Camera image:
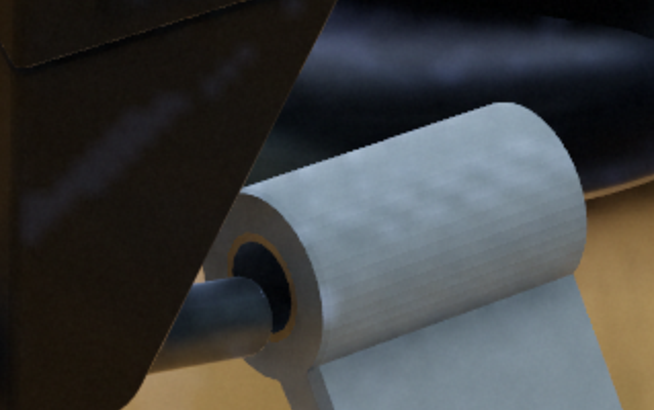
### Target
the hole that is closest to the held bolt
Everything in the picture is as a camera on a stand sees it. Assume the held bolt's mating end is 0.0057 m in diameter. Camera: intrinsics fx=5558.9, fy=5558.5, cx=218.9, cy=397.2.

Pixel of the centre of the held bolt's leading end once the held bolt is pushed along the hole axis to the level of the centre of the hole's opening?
(282, 303)
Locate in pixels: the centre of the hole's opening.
(261, 287)
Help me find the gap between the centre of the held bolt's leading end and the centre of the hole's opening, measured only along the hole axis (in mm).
3.1
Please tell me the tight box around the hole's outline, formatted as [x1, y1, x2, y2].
[232, 241, 291, 332]
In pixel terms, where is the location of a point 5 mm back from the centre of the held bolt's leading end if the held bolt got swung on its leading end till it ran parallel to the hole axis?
(193, 335)
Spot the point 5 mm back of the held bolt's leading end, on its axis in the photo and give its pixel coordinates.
(195, 324)
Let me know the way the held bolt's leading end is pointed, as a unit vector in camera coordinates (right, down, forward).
[0.77, -0.14, 0.63]
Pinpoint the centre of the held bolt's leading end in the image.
(249, 315)
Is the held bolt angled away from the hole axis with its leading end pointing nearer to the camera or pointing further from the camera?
Further
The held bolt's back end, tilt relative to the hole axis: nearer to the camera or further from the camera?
Nearer
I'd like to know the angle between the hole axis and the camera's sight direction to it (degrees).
56
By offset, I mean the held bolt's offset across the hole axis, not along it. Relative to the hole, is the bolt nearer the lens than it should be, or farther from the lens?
Nearer
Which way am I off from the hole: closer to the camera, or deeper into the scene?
Closer to the camera.
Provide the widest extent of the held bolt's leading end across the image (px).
80
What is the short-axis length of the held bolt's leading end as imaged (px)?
50
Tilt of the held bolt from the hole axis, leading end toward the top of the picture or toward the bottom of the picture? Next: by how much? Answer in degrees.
7° down
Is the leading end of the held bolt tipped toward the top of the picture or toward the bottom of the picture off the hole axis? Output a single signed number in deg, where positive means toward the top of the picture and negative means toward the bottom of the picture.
-7
